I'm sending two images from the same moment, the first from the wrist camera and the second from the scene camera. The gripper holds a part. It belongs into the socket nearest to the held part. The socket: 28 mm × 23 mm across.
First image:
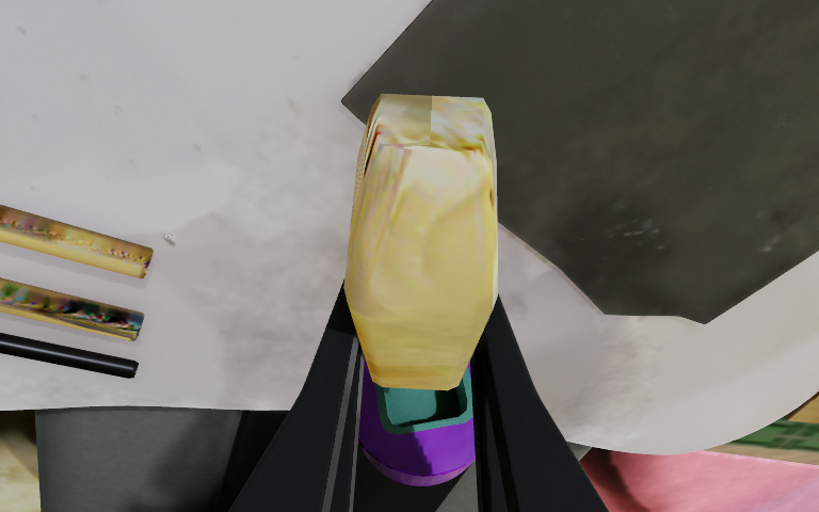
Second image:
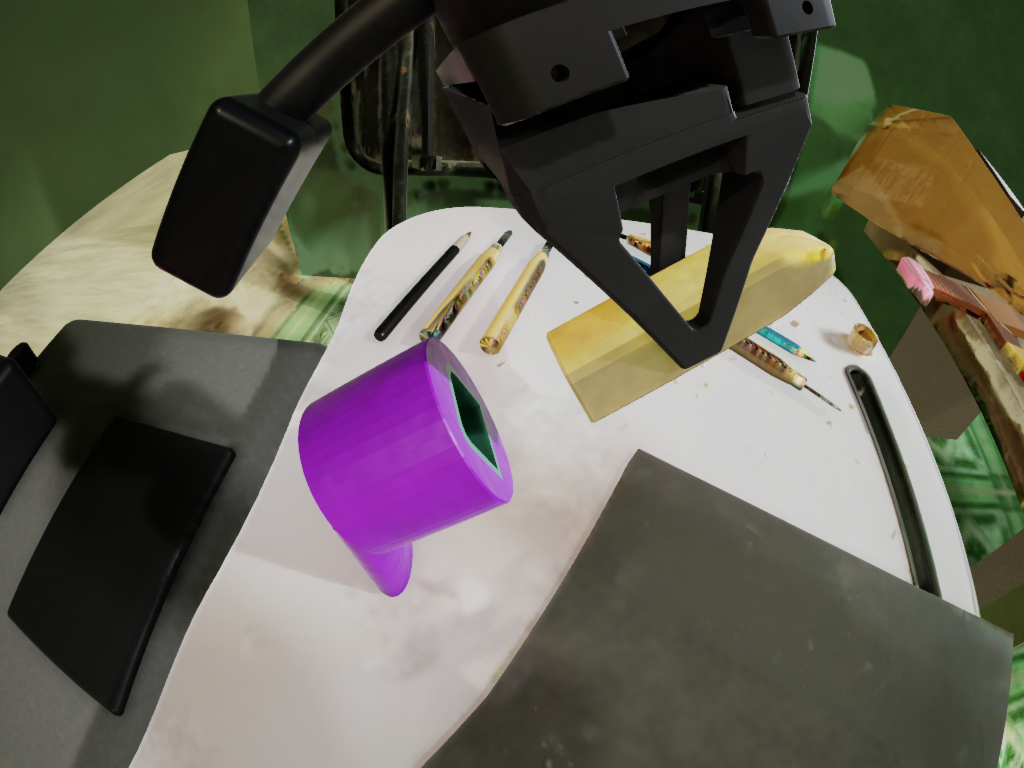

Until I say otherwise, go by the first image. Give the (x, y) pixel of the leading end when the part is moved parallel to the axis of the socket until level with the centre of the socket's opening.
[415, 378]
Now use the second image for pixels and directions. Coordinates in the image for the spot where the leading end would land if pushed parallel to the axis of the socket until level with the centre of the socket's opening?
[476, 418]
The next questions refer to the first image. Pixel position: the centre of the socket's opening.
[424, 388]
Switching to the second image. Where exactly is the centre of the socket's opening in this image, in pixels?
[472, 418]
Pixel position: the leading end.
[566, 375]
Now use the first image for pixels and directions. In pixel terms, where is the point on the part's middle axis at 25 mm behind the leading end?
[418, 329]
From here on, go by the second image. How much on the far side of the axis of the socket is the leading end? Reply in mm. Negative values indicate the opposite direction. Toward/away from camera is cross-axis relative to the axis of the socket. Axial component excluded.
+4.6
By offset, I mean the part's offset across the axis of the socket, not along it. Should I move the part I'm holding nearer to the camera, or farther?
I should move it nearer.
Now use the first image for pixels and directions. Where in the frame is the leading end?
[416, 352]
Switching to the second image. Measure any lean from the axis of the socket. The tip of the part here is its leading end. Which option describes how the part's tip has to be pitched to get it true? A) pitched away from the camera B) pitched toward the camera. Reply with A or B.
B
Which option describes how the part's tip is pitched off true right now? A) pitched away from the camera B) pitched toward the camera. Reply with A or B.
A
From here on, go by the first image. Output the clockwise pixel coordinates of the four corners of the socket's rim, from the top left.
[379, 363], [456, 350], [470, 414], [389, 429]
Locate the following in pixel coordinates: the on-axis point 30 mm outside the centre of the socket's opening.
[427, 365]
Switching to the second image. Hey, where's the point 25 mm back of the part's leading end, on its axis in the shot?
[635, 337]
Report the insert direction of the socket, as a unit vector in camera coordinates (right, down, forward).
[-0.89, 0.44, 0.12]
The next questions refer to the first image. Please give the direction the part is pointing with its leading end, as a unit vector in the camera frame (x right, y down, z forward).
[0.00, 0.40, 0.92]
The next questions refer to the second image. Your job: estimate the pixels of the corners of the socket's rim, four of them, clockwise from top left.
[448, 366], [479, 404], [498, 469], [464, 435]
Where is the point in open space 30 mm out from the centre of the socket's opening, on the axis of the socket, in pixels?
[559, 376]
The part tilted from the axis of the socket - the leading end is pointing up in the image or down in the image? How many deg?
2° down
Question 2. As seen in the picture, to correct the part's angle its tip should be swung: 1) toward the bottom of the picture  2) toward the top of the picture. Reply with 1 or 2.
2
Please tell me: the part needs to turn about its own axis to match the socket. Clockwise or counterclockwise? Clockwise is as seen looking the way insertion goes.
counterclockwise
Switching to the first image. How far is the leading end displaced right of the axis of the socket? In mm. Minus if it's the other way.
-3.1
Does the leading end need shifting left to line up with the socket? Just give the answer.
no
